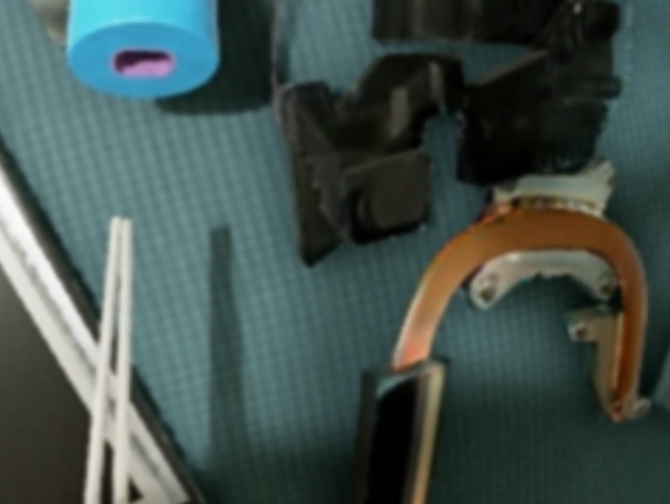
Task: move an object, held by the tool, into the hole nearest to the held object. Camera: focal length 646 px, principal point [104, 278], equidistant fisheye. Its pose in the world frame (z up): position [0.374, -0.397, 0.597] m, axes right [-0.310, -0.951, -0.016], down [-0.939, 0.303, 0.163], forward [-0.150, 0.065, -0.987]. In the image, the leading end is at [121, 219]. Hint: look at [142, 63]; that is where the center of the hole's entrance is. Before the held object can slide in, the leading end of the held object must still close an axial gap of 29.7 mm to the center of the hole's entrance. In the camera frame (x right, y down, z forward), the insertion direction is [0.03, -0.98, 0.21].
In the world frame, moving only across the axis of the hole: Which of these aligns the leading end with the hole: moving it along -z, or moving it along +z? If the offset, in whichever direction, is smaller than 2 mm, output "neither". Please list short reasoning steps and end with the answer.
Move right ≈ 3.4 mm, along [-0.32, -0.95, 0.03]
Move to the far side ≈ -3.3 mm, along [-0.35, 0.09, -0.93]
z: 3.4 × 0.03 + -3.3 × -0.93 = 3.2 mm
Answer: +z

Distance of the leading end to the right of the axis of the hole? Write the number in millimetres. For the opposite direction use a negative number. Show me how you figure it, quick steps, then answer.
Leading end at [121, 219], hole at [142, 63]
Gap along the axis ≈ 29.7 mm
Pushed straight in, it lands at [124, 71]
Its miss has a component of 18.1 px left
Scale that way ≈ 5.29 px/mm
Offset = 18.1 / 5.29 = 3.4 mm
Answer: -3.4

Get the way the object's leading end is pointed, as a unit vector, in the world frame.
[0.91, -0.35, -0.24]

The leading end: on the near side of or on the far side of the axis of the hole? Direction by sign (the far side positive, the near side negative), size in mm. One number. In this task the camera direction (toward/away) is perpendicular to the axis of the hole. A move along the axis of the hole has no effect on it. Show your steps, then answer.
Leading end at [121, 219], hole at [142, 63]
Gap along the axis ≈ 29.7 mm
Pushed straight in, it lands at [124, 71]
Its miss has a component of 8.8 px to the far side
Scale that way ≈ 2.65 px/mm
Offset = 8.8 / 2.65 = 3.3 mm
Answer: 3.3

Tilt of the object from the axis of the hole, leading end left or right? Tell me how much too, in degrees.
2° right

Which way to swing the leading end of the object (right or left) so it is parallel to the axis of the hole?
Left

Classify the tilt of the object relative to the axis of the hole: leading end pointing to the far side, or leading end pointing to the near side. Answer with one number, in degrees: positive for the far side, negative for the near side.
-7

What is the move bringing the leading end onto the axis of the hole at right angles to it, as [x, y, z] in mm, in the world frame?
[0.1, -3.5, 3.2]

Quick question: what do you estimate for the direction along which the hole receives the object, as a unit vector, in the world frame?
[0.88, -0.31, -0.36]

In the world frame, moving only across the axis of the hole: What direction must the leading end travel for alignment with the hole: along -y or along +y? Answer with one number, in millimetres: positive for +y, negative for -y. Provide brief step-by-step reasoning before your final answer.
Move right ≈ 3.4 mm, along [-0.32, -0.95, 0.03]
Move to the far side ≈ -3.3 mm, along [-0.35, 0.09, -0.93]
y: 3.4 × -0.95 + -3.3 × 0.09 = -3.5 mm
Answer: -3.5

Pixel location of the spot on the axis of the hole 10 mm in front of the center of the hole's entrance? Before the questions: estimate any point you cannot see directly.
[142, 110]

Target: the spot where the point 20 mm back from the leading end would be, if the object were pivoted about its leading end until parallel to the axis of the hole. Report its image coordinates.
[119, 332]
